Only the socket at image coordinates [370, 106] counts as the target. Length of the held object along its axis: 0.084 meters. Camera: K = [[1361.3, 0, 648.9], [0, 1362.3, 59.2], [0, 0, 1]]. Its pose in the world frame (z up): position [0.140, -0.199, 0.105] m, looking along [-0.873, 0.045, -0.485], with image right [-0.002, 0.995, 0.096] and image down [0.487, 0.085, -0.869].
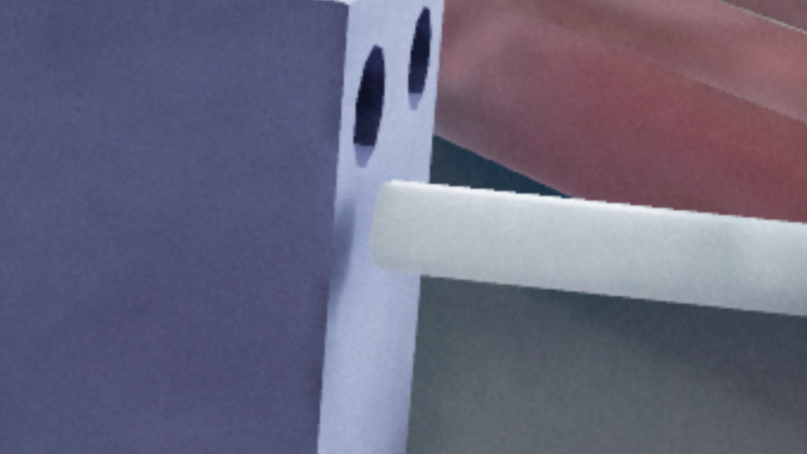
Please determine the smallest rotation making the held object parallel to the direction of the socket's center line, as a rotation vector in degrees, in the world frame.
[-1, 0, 0]
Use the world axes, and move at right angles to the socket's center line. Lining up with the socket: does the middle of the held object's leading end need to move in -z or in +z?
+z
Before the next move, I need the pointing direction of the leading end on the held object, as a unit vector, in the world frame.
[-0.07, -1.00, -0.02]
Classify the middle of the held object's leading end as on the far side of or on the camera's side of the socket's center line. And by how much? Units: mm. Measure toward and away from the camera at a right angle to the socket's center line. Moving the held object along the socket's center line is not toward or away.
camera's side, 2.4 mm
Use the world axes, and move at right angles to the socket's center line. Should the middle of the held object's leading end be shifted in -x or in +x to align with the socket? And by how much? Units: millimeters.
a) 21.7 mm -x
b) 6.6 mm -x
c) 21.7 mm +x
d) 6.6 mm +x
b
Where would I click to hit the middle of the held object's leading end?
[379, 224]
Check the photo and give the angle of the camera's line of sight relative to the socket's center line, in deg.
78 degrees
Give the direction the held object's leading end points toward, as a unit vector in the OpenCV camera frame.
[-0.99, -0.10, 0.02]
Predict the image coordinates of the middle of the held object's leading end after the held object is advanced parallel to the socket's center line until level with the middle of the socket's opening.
[346, 220]
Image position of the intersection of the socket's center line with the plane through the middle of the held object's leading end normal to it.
[401, 110]
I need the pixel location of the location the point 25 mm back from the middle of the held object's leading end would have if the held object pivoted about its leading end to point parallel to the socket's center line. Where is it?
[732, 266]
